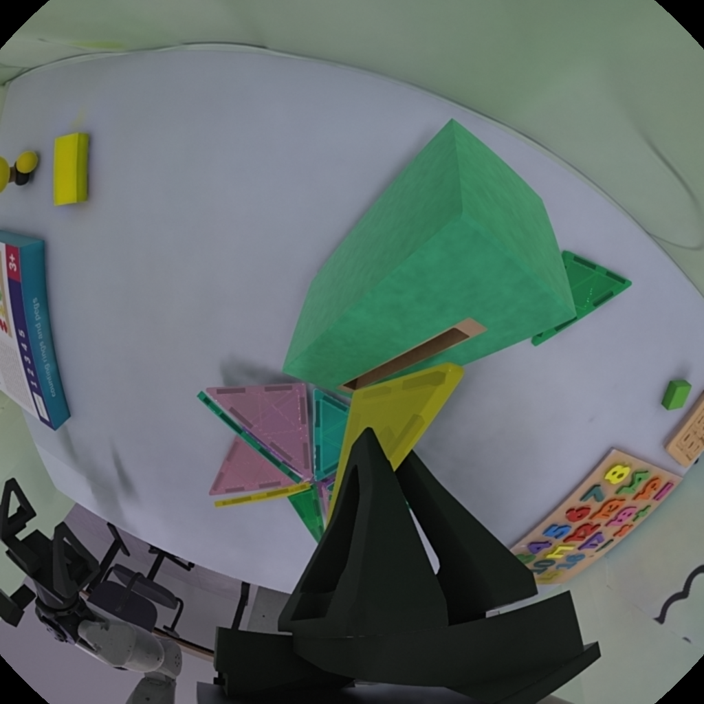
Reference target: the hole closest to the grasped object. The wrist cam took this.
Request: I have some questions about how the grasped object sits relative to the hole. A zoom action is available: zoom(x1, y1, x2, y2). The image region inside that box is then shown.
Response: zoom(290, 220, 580, 510)
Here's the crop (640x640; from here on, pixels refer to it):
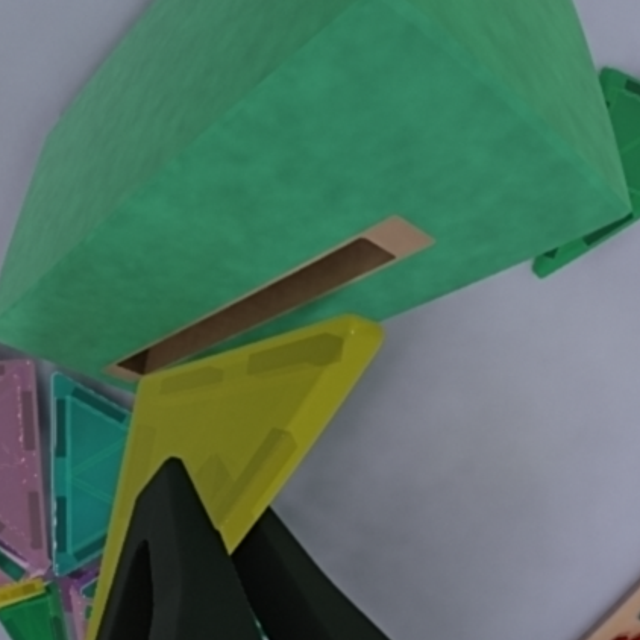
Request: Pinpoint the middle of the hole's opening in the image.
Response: [227, 322]
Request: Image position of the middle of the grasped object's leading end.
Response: [233, 356]
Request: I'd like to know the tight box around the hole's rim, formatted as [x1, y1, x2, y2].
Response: [114, 236, 397, 375]
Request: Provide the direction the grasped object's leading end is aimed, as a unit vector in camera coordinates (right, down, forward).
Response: [0.20, -0.93, 0.31]
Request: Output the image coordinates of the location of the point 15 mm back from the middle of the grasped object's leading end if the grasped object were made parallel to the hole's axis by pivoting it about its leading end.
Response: [219, 441]
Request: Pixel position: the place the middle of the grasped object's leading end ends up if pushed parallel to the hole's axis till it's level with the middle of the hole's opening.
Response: [238, 318]
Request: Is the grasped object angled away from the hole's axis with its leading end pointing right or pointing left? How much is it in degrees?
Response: 0.7° right
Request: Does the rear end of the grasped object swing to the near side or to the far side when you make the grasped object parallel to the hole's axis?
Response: near side
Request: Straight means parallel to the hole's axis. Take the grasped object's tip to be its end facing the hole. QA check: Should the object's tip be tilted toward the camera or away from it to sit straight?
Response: The tip should be tilted 8.9° away from the camera.
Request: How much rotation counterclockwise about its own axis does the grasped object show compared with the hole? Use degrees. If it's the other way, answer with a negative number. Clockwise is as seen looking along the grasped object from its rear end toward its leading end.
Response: 5.5
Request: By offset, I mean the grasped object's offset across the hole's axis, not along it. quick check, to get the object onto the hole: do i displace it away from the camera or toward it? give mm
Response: away from the camera, 2.2 mm
